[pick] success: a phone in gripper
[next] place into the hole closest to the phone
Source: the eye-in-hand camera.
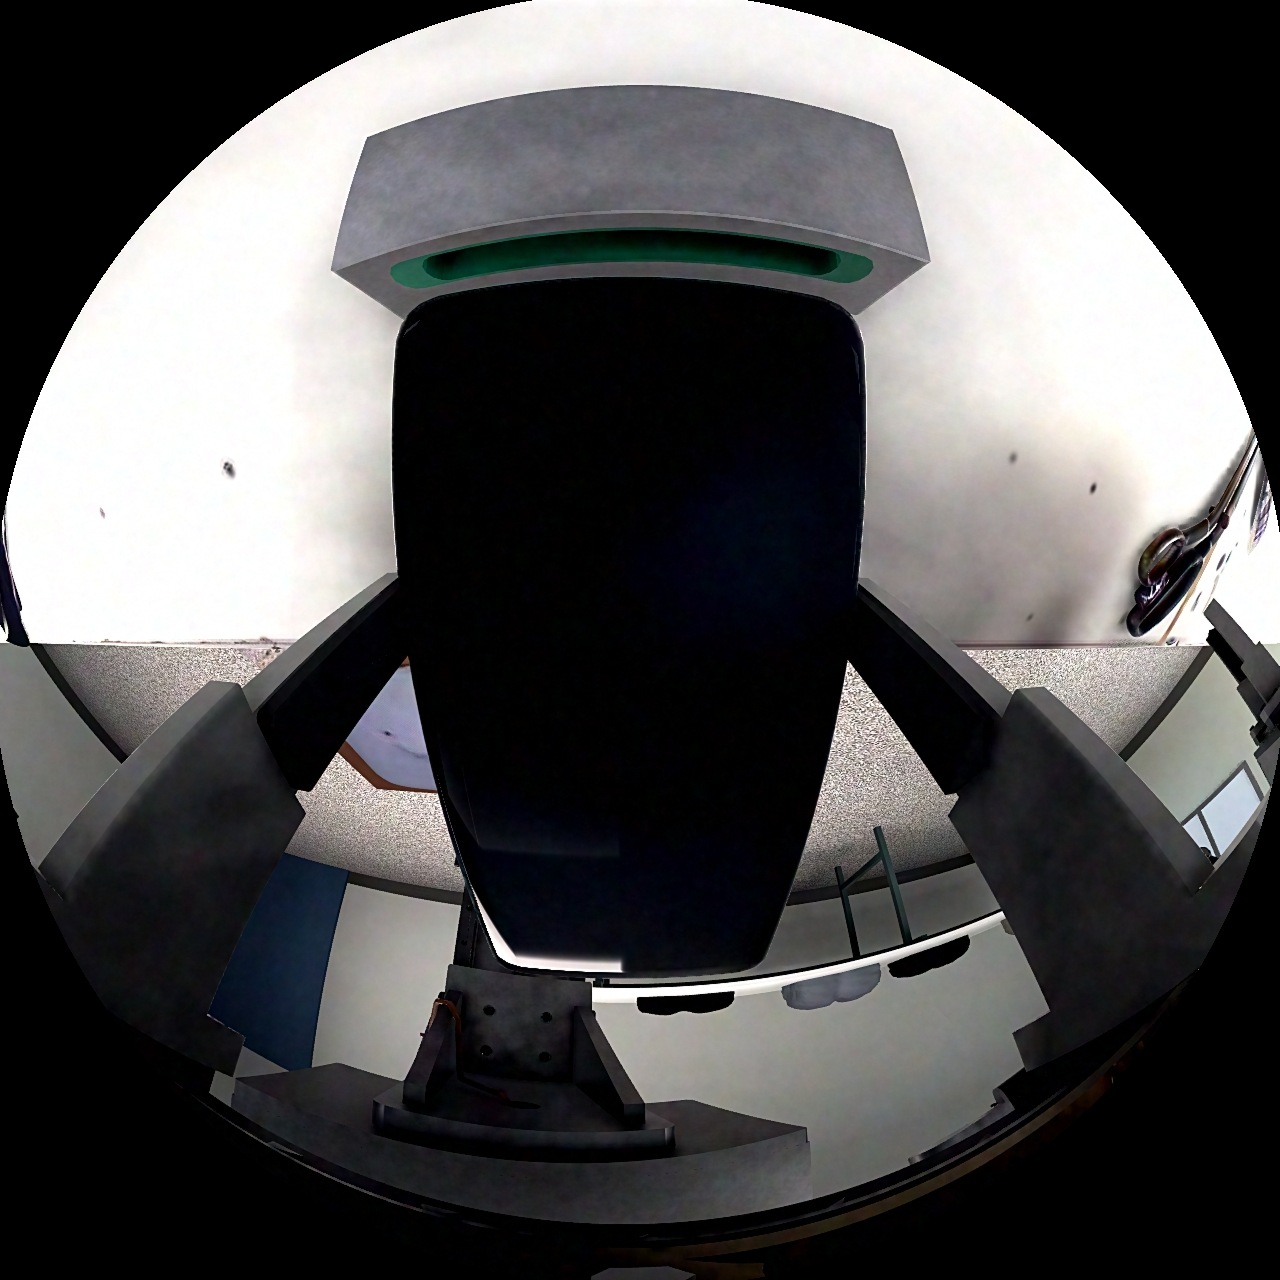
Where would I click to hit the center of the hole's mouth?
(631,245)

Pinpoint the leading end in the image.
(630,280)

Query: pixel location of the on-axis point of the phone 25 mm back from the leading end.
(628,413)

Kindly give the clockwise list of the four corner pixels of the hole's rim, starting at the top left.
(414,260), (848,255), (827,278), (436,283)

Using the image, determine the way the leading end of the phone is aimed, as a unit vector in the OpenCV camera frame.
[0.01, -0.95, -0.31]

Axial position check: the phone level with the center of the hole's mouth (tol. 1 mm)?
No

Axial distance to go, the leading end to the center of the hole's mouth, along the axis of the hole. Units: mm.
12.9 mm

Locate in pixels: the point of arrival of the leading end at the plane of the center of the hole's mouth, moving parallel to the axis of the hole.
(629,224)

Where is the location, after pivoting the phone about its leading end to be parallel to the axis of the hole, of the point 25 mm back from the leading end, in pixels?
(631,412)

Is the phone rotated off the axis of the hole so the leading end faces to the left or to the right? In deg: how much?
1.0 degrees right

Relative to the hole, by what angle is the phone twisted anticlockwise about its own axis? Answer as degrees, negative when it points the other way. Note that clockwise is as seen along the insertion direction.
-0.6

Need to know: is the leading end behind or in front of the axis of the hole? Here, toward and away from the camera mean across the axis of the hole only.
In front

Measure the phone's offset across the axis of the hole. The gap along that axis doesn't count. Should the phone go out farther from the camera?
Yes

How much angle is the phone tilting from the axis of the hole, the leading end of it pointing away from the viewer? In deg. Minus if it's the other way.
-1.2
